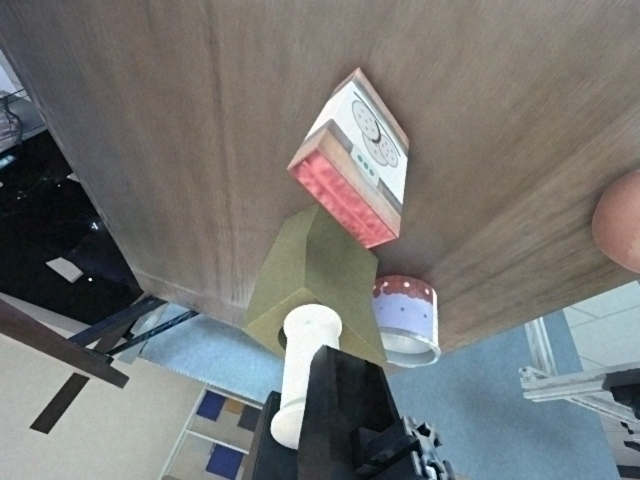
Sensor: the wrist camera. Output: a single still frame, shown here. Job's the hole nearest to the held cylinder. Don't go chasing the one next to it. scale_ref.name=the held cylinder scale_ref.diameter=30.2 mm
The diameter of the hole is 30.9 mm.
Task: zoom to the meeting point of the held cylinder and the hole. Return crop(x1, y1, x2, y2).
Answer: crop(240, 250, 380, 390)
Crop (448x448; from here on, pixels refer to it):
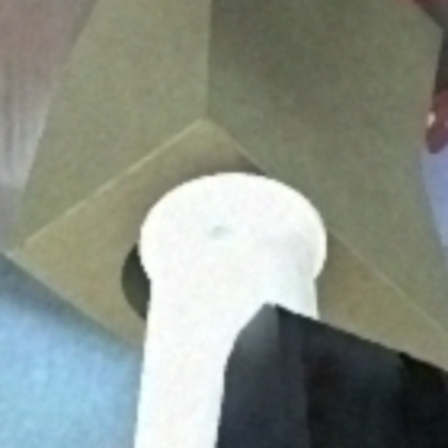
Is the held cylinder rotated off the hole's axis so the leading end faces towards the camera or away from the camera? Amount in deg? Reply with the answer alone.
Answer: towards, 1 degree
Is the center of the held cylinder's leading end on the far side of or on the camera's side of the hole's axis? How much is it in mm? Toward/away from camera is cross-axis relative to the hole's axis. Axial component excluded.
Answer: camera's side, 14.2 mm
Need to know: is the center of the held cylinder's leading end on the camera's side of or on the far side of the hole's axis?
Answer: camera's side
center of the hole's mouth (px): (209, 281)
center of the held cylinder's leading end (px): (233, 241)
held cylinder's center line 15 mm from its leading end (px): (233, 319)
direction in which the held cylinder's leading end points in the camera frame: [-0.02, -0.49, 0.87]
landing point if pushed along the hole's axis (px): (233, 222)
